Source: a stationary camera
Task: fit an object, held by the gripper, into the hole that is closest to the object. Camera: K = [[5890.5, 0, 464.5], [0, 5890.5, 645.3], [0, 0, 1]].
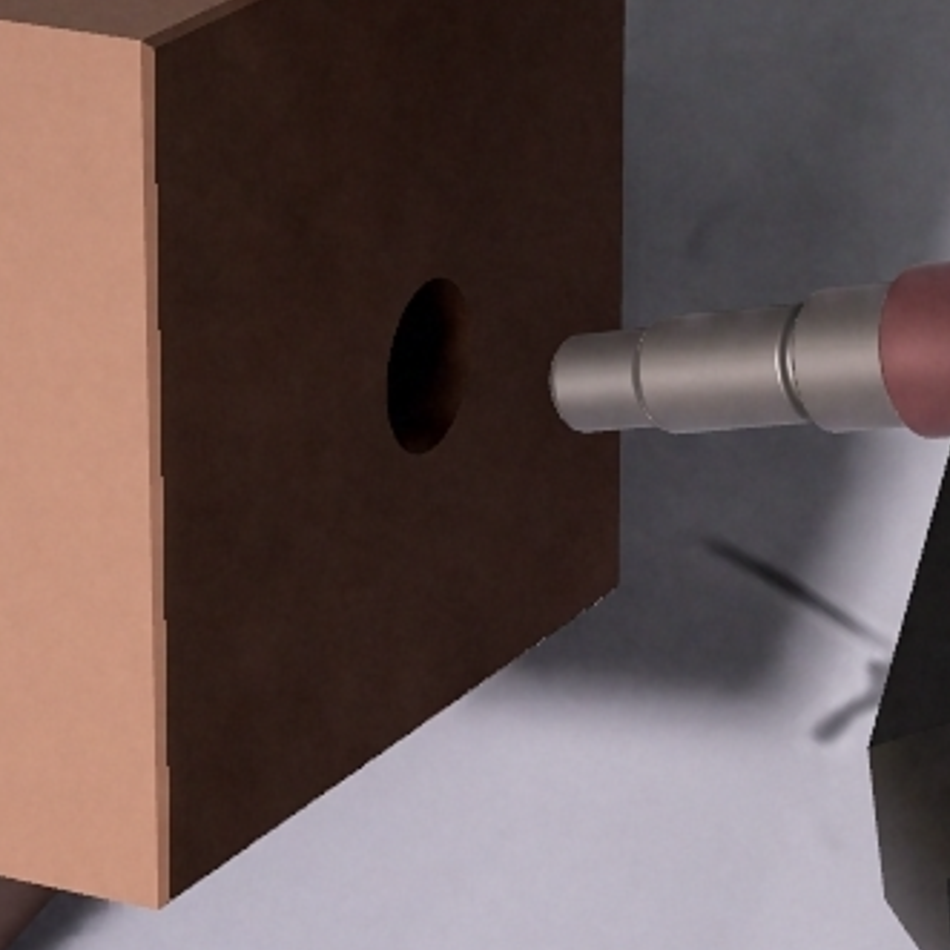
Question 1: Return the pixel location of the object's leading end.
[572, 384]

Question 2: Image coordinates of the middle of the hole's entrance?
[429, 366]

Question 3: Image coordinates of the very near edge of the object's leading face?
[543, 381]

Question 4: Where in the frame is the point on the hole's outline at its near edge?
[389, 359]

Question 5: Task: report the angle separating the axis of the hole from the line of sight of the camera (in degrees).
63°

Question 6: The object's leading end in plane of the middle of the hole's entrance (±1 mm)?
No

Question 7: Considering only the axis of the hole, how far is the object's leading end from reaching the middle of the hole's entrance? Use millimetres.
14.3 mm

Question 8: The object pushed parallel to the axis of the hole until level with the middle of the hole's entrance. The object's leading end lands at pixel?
[415, 357]

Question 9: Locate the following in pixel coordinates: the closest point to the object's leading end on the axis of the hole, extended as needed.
[585, 392]

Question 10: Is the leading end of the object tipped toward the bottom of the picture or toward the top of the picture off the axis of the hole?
Down

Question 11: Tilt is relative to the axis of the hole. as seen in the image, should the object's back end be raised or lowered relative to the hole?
it should be lowered.

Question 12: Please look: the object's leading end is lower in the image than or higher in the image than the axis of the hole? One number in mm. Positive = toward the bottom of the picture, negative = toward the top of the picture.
-0.5

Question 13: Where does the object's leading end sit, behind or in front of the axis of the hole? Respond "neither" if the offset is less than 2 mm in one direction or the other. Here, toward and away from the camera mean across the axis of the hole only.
In front

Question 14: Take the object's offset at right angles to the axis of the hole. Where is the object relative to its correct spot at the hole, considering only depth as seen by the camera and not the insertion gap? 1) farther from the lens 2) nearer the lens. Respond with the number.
2

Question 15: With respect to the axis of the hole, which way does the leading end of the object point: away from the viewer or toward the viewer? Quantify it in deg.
Away, 10°

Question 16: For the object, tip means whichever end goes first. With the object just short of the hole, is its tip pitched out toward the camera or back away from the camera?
Back away from the camera
